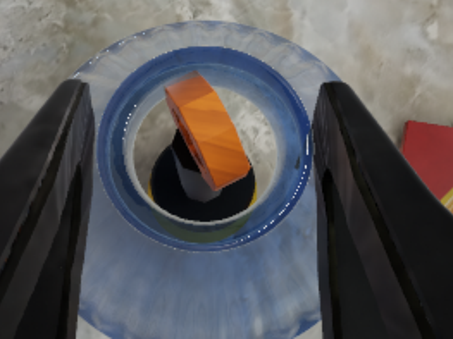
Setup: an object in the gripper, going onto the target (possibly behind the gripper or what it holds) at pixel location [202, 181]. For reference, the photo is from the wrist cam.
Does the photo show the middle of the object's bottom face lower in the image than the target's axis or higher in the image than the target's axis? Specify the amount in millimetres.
2 mm lower
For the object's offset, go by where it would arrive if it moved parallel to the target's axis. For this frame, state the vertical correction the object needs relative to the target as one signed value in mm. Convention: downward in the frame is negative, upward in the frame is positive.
+2 mm
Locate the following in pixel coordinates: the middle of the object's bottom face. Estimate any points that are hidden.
[203, 187]
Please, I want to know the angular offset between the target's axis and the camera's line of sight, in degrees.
6
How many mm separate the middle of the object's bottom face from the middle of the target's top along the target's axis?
Hard to tell when looking along the axis: probably 0 to 13 mm. A side view would help.
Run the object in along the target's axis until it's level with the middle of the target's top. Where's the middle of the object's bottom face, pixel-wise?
[203, 190]
